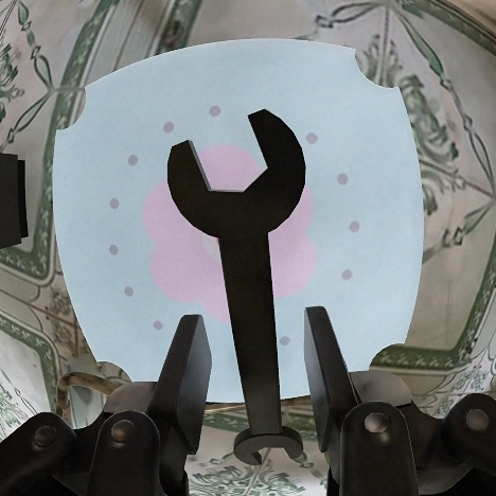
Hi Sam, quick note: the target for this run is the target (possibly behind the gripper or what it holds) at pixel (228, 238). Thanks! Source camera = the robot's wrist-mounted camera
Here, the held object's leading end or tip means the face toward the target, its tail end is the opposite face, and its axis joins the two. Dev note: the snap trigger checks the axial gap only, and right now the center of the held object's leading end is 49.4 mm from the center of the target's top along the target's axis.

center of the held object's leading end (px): (259, 349)
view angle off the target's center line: 11 degrees
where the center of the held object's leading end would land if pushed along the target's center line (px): (259, 296)
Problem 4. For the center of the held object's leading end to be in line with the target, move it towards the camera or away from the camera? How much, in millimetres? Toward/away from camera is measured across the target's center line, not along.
towards, 25 mm
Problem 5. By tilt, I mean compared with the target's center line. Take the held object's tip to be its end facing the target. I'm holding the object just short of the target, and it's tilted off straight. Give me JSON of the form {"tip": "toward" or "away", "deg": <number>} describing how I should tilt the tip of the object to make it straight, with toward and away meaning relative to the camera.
{"tip": "away", "deg": 7}
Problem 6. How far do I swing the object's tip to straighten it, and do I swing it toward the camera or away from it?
7°, away from the camera
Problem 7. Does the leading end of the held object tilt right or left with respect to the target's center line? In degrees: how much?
left, 1 degree
